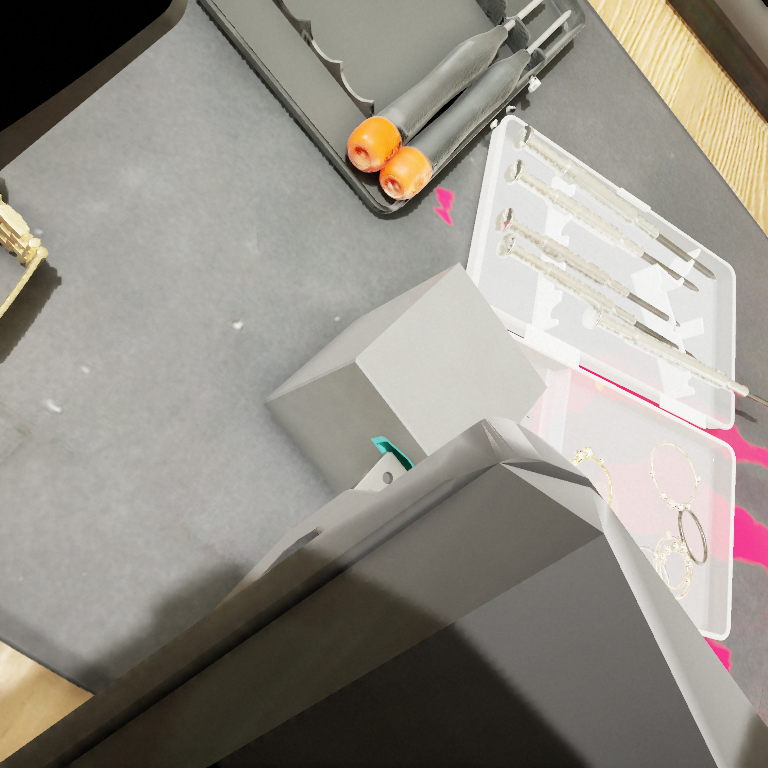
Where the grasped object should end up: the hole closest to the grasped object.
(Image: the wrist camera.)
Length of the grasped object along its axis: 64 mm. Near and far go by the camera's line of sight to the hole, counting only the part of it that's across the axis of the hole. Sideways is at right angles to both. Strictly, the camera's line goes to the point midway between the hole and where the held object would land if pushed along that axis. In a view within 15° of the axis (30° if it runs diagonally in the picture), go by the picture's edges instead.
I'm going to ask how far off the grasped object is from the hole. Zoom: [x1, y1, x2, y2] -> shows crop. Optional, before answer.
[350, 390, 470, 510]
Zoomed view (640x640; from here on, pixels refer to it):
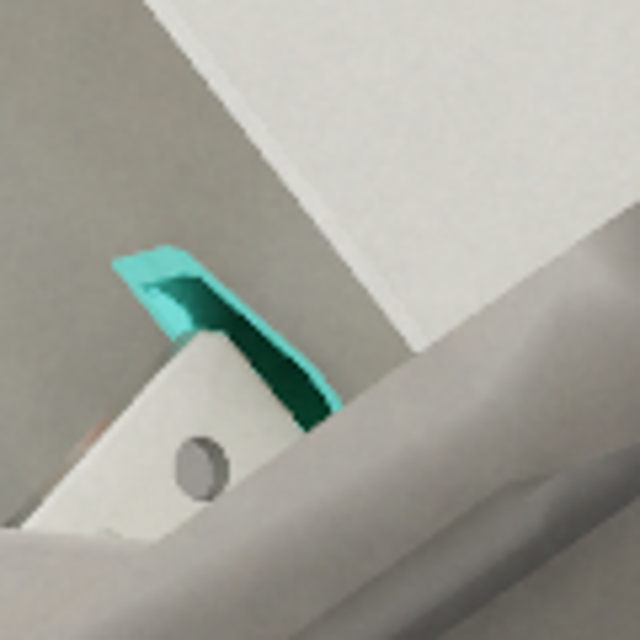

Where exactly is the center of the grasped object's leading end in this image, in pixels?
(264, 388)

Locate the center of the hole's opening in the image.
(271, 391)

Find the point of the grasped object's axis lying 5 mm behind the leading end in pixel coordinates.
(178, 486)

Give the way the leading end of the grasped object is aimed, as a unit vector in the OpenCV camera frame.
[0.59, -0.60, 0.54]

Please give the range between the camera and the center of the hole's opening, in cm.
13.0 cm

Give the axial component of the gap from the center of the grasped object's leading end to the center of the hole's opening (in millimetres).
1.4 mm

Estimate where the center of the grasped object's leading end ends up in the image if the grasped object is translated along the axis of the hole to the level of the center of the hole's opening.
(287, 362)

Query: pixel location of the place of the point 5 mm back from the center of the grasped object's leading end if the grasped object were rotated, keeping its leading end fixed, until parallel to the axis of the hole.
(177, 485)

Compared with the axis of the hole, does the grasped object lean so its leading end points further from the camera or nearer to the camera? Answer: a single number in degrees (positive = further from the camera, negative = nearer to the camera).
0

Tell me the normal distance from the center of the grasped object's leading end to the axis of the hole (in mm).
2.3 mm
